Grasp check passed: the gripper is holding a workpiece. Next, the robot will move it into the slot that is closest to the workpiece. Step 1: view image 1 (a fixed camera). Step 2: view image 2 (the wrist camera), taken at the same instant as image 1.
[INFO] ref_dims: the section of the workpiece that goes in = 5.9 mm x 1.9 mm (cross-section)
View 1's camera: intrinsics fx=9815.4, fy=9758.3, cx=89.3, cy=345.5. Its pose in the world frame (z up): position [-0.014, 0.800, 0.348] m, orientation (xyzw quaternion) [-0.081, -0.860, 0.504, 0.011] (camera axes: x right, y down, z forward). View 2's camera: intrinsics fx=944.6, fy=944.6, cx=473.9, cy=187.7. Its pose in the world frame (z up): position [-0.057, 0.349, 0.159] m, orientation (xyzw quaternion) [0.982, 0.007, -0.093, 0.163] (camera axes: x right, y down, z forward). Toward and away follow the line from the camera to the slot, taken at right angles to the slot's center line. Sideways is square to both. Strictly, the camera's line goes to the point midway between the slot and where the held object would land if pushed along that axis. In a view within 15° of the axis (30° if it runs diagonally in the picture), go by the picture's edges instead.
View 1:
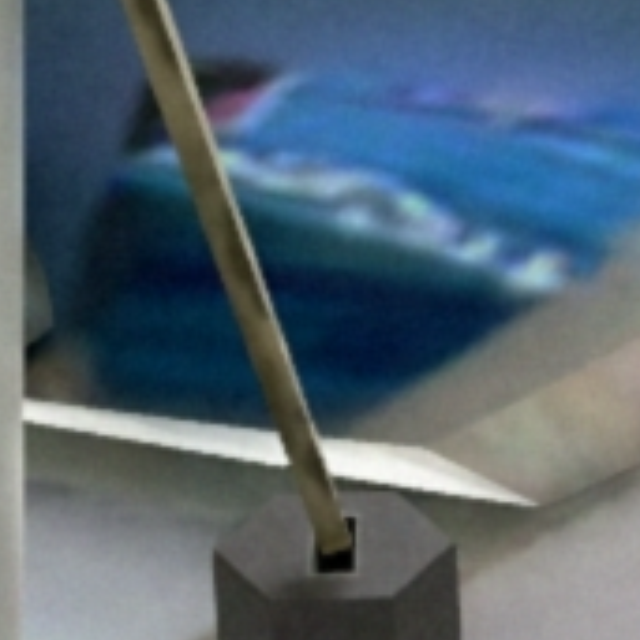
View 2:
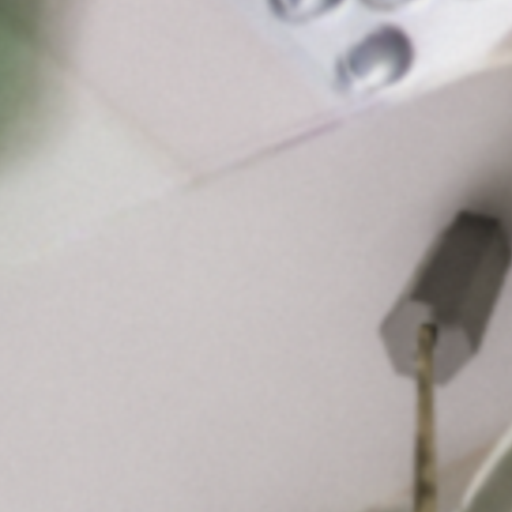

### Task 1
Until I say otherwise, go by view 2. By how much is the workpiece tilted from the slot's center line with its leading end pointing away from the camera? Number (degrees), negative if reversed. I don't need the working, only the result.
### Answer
+10

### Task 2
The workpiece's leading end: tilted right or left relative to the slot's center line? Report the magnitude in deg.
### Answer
Left, 10 deg

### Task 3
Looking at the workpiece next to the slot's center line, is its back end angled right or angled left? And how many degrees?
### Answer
Right, 10 deg

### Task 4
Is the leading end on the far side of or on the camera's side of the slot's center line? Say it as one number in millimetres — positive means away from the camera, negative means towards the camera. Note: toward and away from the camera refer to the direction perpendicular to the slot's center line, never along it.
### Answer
-2.8

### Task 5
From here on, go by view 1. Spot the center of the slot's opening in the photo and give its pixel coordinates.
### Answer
(333, 545)

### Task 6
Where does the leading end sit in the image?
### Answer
(336, 546)

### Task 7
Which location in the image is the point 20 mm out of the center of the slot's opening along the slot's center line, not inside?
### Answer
(317, 264)

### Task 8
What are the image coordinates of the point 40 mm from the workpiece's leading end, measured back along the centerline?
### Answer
(157, 35)

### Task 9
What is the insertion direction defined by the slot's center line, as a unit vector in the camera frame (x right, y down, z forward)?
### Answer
[0.06, 0.87, 0.49]

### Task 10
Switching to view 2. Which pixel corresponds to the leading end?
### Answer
(424, 330)

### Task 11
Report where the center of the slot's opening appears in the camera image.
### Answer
(426, 343)

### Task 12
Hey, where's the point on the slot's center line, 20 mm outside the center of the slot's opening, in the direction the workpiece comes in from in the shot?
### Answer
(390, 417)

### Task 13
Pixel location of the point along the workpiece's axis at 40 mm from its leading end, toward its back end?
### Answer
(424, 479)

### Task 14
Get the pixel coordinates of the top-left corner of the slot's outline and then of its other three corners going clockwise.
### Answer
(421, 321), (438, 326), (431, 365), (414, 360)

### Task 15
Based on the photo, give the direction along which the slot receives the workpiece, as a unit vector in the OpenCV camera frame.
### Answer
[0.19, -0.32, 0.93]

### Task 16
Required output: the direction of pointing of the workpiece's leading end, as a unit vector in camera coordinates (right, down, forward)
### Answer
[-0.05, -0.24, 0.97]

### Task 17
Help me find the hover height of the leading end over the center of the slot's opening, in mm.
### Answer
1.7 mm

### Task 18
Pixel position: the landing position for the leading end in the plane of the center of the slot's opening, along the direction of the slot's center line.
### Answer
(427, 325)

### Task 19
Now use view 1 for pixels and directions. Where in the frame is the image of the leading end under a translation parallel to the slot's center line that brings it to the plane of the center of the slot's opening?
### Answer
(337, 569)

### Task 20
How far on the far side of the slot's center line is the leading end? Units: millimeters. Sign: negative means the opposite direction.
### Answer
-3.0

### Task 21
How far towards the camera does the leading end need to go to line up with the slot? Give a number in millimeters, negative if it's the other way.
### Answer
-3.0
